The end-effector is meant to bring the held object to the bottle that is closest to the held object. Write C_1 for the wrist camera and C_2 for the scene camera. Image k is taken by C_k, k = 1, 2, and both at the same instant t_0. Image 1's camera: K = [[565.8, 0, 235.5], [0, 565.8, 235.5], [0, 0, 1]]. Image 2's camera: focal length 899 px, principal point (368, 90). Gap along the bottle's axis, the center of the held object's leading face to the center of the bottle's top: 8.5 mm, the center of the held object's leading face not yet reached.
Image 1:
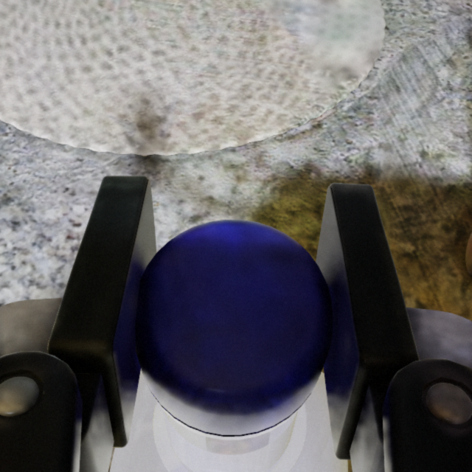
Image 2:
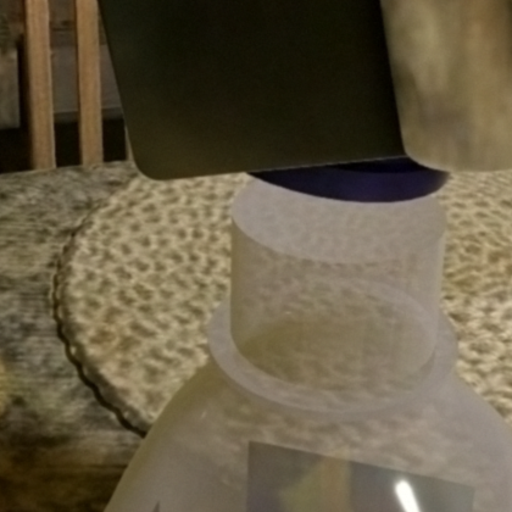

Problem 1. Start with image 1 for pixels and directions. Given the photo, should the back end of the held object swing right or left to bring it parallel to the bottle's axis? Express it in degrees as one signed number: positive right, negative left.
+0.1
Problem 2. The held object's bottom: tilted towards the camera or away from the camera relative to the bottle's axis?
Away
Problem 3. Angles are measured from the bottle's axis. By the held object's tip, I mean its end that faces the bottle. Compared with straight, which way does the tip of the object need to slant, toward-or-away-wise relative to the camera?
Toward the camera
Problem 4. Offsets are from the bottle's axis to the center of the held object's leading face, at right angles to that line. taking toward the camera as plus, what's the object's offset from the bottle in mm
-2.5 mm
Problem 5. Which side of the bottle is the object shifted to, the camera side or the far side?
The far side, 2.5 mm.
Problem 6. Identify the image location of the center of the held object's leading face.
(231, 346)
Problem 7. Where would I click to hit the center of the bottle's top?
(230, 380)
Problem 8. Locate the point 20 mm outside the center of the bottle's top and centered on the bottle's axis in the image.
(232, 327)
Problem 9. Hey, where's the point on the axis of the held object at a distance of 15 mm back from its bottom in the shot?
(232, 314)
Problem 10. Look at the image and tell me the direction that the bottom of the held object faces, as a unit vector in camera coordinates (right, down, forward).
[-0.01, 0.49, 0.87]
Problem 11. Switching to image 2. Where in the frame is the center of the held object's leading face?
(324, 141)
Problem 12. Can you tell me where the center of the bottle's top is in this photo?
(339, 209)
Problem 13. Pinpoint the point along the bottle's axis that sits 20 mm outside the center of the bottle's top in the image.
(352, 50)
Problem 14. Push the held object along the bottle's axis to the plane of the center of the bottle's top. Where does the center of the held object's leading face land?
(319, 206)
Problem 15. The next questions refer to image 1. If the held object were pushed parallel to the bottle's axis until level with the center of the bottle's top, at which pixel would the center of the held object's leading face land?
(231, 367)
